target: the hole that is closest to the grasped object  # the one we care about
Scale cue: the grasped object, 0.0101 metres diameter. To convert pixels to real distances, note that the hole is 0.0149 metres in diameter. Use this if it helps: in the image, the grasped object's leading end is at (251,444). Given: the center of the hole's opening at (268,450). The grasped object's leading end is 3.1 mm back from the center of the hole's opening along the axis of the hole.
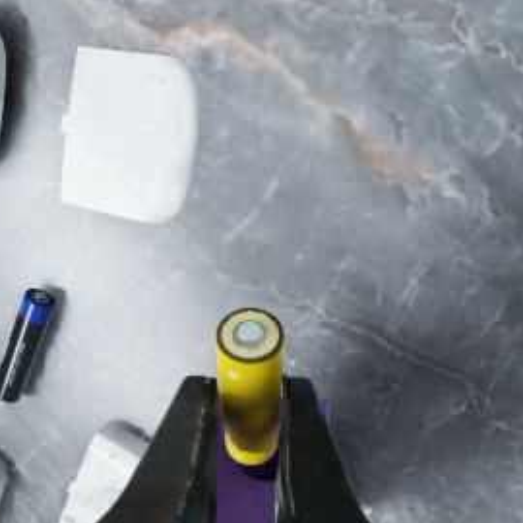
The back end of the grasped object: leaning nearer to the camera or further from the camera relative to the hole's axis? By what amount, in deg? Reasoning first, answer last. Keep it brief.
If it were straight, the grasped object would be seen about 31° from end-on
It's seen about 23° from end-on
Its back end leans 31 - 23 = 8° nearer to the camera, so its leading end points further from the camera
Answer: 8 deg nearer

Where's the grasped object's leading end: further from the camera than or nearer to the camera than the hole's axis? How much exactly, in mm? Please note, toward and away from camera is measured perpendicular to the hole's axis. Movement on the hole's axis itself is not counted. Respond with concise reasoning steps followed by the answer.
Leading end at (251,444), hole at (268,450)
Gap along the axis ≈ 3.1 mm
Pushed straight in, it lands at (252,452)
Its miss has a component of 1.7 px nearer to the camera
Scale that way ≈ 4.02 px/mm
Offset = 1.7 / 4.02 = 0.4 mm
Answer: 0.4 mm nearer
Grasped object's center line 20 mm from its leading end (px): (251,402)
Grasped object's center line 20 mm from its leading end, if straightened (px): (250,389)
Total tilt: 8 deg
